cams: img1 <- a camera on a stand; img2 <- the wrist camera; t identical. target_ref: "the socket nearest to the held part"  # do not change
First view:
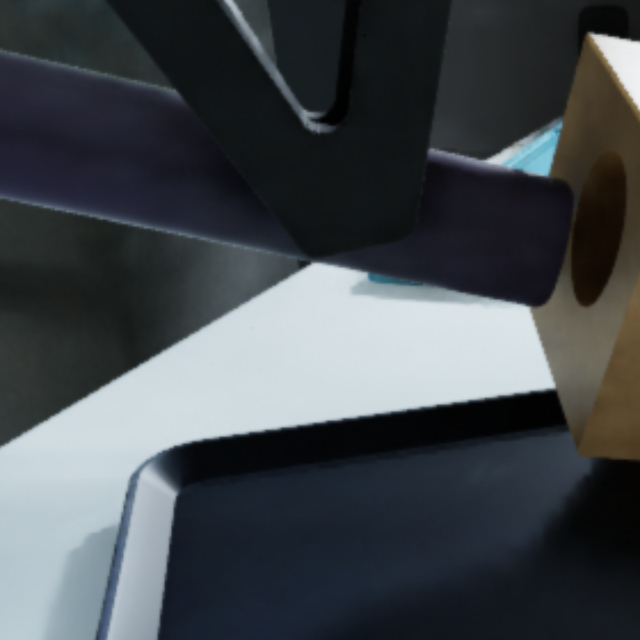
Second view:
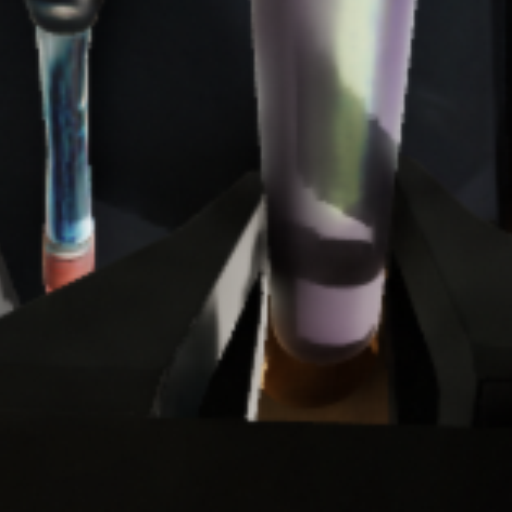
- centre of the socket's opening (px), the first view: (597,231)

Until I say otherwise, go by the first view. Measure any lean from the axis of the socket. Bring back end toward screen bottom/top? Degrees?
Toward screen bottom, 4°

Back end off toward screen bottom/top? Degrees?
Toward screen top, 4°
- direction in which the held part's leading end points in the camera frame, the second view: [-0.05, 0.50, 0.86]
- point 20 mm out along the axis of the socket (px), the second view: (296,285)

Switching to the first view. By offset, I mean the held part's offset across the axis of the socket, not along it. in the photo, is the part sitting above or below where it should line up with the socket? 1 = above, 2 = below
2

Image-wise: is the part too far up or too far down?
Too far down
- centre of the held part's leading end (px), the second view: (323,316)

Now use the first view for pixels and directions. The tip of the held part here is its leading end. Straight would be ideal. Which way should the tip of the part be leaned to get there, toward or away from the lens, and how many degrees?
Away from the lens, 6°
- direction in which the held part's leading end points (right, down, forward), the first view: [0.97, 0.15, 0.18]
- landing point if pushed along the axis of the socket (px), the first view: (587,250)
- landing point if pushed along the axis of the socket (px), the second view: (326,330)

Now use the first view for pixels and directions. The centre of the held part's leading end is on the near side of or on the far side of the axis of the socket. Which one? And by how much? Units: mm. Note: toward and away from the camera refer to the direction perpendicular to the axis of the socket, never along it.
3 mm to the far side

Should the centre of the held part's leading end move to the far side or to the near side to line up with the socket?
near side
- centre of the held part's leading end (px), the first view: (556,246)
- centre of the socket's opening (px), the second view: (311,348)
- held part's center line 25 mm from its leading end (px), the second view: (325,237)
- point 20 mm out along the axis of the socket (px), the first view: (455,212)

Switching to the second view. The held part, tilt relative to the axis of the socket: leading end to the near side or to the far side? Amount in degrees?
4° to the far side

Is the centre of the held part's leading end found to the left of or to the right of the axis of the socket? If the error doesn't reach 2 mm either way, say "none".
right
